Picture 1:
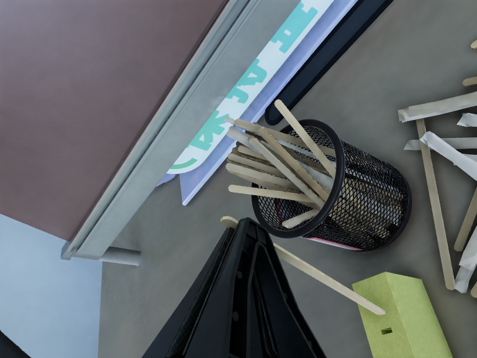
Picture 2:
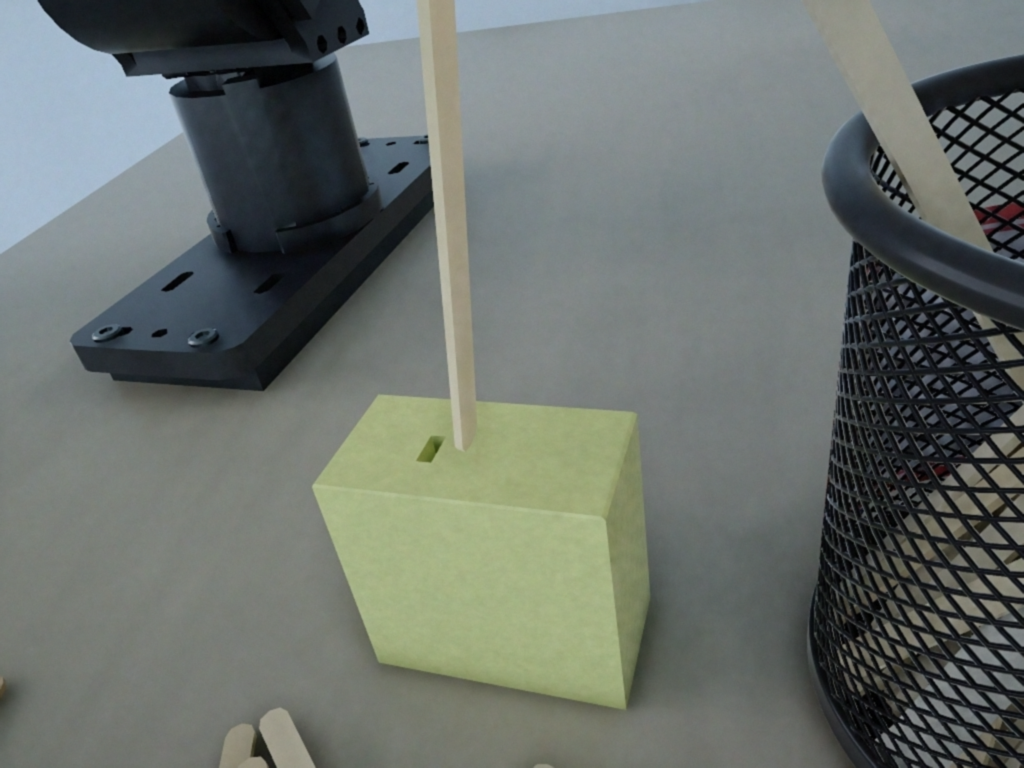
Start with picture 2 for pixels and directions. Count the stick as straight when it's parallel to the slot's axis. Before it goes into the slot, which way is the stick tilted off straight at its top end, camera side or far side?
Camera side
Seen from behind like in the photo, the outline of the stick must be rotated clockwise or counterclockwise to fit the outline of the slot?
counterclockwise
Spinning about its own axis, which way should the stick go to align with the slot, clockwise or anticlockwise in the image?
It should go anticlockwise.
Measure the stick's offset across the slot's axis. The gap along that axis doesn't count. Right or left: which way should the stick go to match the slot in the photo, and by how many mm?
Left, 6.1 mm
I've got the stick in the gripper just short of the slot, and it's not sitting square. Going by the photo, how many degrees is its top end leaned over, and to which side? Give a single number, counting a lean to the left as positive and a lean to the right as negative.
-5°
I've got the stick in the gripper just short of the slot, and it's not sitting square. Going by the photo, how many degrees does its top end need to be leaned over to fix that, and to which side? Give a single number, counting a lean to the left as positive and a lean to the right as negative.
5°
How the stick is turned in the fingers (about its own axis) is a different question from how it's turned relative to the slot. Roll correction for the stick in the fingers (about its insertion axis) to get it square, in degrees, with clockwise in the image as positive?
-5°
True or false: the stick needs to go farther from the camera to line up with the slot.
True
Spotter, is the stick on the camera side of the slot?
Yes
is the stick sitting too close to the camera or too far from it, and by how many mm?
too close to the camera, 8.1 mm
